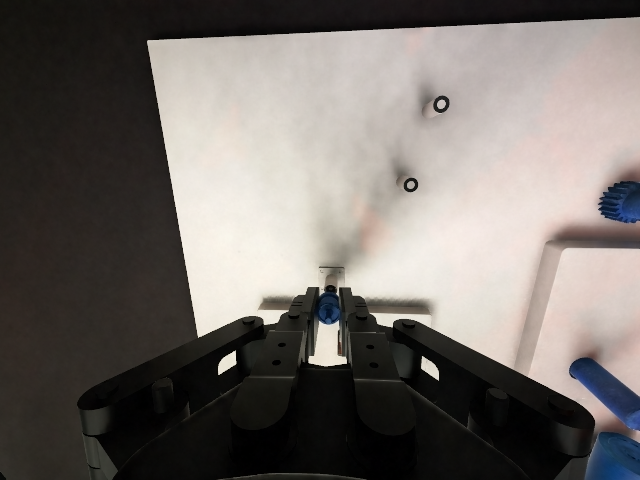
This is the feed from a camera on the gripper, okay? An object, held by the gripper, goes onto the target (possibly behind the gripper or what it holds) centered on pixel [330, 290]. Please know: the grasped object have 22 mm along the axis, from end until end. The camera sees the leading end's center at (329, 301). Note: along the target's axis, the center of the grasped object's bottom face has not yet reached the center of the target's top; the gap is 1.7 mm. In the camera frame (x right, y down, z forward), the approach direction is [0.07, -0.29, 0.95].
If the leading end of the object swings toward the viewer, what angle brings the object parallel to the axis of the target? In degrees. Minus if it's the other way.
4
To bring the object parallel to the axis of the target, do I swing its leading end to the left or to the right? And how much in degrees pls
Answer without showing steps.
1° right
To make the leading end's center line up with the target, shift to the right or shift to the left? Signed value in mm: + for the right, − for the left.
0.4
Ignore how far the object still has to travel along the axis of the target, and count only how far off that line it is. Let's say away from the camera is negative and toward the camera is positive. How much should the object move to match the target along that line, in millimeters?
+6.8 mm
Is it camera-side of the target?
No.
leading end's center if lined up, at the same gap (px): (330, 291)
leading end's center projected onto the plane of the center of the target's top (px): (329, 300)
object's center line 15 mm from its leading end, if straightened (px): (328, 315)
